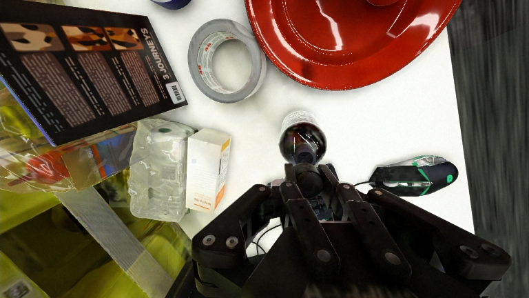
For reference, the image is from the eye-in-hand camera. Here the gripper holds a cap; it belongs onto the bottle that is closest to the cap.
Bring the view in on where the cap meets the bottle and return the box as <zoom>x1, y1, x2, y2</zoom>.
<zoom>240, 120, 340, 220</zoom>
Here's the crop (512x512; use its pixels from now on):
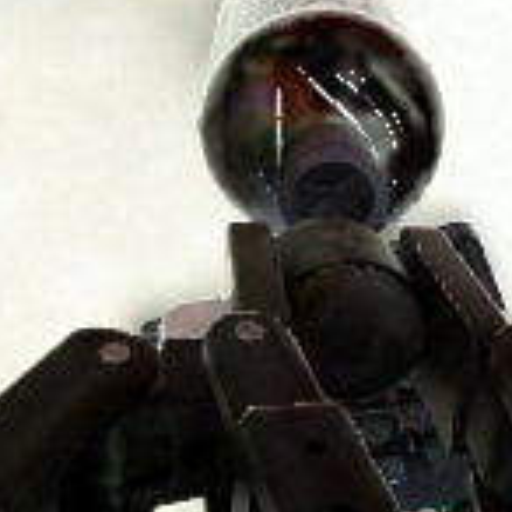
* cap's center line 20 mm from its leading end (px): (347, 334)
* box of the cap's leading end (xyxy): [252, 216, 398, 348]
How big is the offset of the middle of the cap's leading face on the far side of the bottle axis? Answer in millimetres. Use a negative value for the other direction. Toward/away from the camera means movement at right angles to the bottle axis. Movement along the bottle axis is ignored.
+7
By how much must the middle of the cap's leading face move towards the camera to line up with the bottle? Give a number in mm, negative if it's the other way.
+7
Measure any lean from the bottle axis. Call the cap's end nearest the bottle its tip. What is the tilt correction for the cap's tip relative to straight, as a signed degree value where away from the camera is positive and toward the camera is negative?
-5°
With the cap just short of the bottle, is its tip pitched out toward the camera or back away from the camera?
Back away from the camera
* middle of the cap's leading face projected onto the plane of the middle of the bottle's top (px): (318, 231)
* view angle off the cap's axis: 26°
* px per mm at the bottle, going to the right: 5.0
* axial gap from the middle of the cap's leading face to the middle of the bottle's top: 21 mm
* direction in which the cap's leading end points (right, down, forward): [0.03, -0.27, 0.96]
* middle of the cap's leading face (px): (325, 283)
